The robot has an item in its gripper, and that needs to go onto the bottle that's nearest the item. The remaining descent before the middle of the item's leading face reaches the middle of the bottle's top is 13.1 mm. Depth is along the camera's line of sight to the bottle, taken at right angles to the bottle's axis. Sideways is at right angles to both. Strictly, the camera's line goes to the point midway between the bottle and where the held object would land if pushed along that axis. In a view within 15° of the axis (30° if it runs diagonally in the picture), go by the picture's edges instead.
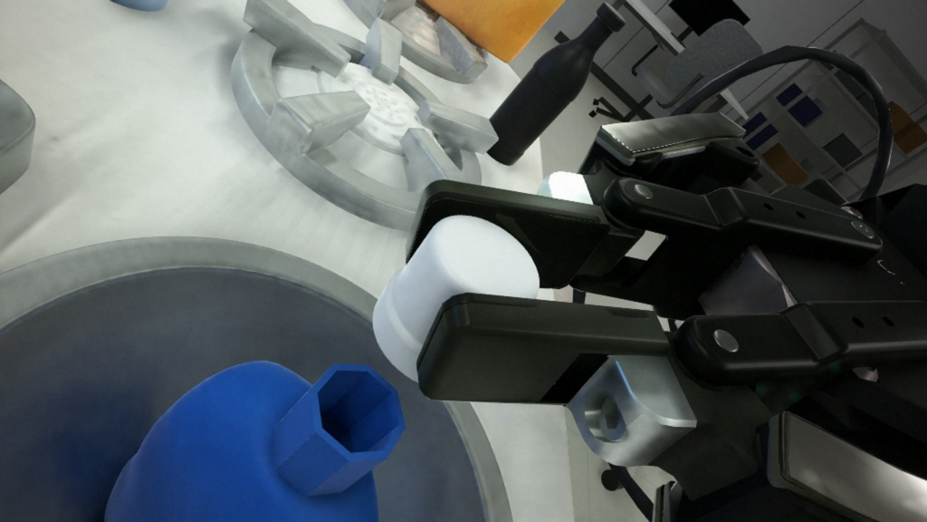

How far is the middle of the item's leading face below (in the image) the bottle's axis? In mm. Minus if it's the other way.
-1.5

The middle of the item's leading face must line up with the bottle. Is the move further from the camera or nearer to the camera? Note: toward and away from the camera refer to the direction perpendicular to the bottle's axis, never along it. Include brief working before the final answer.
Leading end at (433, 333), bottle at (359, 409)
Gap along the axis ≈ 13.1 mm
Pushed straight on, it lands at (398, 365)
Its miss has a component of 58.0 px further from the camera
Scale that way ≈ 3.95 px/mm
Offset = 58.0 / 3.95 = 14.7 mm
Answer: nearer

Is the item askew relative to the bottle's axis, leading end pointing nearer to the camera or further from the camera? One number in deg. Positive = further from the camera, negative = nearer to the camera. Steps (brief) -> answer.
Leading end at (433, 333)
20 mm back along its center line: (480, 267)
If it were straight, that would be at (496, 276)
The difference has a component of 4.9 px nearer to the camera
At about 3.09 px/mm, that's 4.9 / 3.09 = 1.6 mm
Its rear end leans asin(1.6 / 20) = 5° that way, so its leading end points further from the camera
Answer: +5

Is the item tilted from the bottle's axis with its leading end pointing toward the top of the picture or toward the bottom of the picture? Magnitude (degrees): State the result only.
down, 9 degrees
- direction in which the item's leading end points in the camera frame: [-0.45, 0.66, 0.60]
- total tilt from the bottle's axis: 10 degrees
